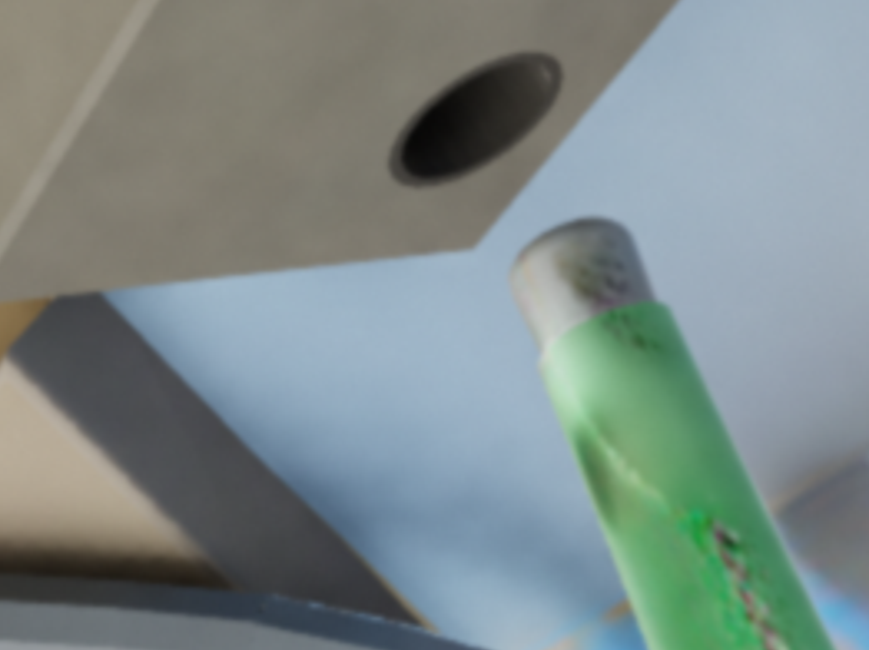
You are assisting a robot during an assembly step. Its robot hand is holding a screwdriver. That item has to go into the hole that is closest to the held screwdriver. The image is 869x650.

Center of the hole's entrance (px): (476, 121)
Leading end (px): (562, 243)
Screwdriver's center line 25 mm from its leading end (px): (698, 551)

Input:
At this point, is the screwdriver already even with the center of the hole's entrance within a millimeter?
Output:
No
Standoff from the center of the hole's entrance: 11 mm
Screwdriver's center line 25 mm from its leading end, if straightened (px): (745, 526)
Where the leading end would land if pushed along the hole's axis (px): (482, 118)

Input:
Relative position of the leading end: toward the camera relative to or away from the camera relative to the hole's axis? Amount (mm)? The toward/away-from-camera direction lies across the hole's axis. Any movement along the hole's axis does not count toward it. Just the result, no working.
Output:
0 mm

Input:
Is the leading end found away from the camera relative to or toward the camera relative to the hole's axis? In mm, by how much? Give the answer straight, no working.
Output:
0 mm

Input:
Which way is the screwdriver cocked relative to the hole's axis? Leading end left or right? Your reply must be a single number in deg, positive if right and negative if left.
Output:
8
